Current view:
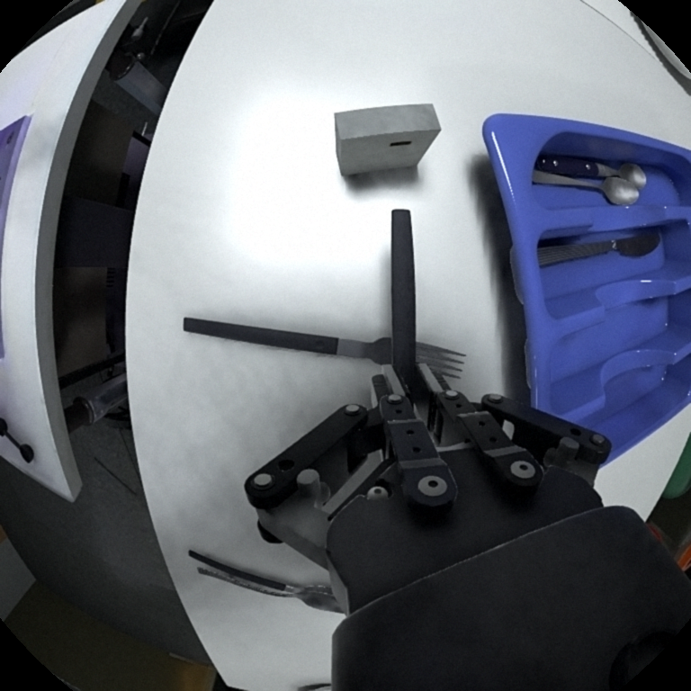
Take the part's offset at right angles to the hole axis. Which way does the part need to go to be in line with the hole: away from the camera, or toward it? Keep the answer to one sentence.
It needs to go away from the camera.

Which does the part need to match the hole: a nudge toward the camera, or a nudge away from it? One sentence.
It needs a nudge away from the camera.

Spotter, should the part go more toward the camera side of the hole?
No

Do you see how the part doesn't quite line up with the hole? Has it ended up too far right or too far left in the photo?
It's ended up too far left.

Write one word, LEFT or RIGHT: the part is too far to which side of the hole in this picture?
LEFT

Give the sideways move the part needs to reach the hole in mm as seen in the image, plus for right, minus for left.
+8.6 mm

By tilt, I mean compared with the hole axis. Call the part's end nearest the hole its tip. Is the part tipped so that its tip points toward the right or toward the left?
Its tip points toward the right.

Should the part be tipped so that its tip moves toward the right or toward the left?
Its tip should move toward the left.

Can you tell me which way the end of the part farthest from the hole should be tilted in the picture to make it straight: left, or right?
Right
